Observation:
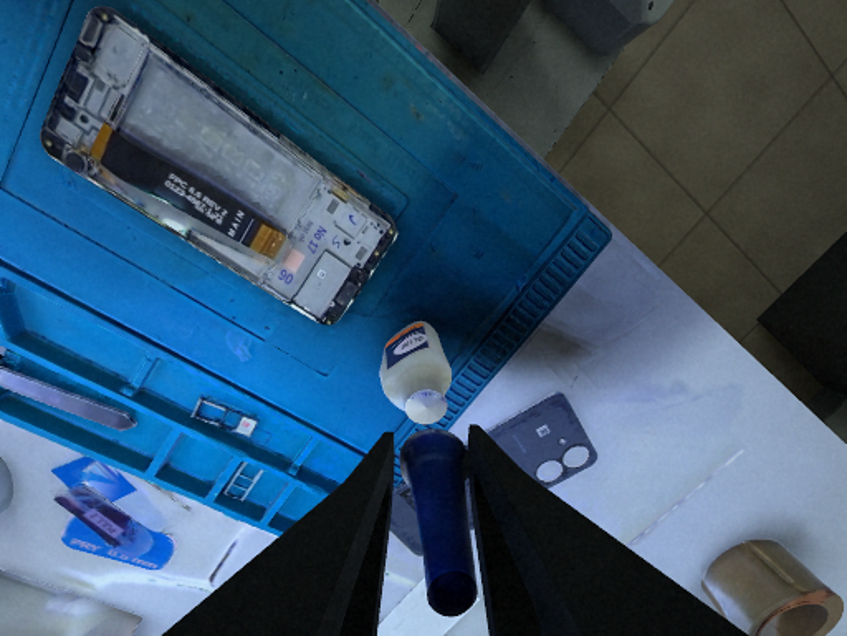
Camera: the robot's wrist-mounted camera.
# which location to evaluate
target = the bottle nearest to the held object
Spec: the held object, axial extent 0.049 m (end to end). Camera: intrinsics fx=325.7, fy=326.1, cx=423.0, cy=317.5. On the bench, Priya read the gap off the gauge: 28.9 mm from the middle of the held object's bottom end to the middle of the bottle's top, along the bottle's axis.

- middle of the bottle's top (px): (426, 407)
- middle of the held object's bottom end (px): (433, 457)
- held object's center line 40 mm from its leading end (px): (449, 563)
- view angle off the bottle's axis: 33°
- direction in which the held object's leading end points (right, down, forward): [-0.05, -0.14, 0.99]
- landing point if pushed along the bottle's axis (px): (425, 408)
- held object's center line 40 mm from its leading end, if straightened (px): (453, 587)

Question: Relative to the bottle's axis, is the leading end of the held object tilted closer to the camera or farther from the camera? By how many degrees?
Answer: farther, 10°

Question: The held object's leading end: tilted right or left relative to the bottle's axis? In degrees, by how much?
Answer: 0°

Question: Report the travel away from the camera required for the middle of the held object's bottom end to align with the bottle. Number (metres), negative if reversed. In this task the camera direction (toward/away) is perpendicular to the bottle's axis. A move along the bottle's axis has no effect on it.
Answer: -0.0001
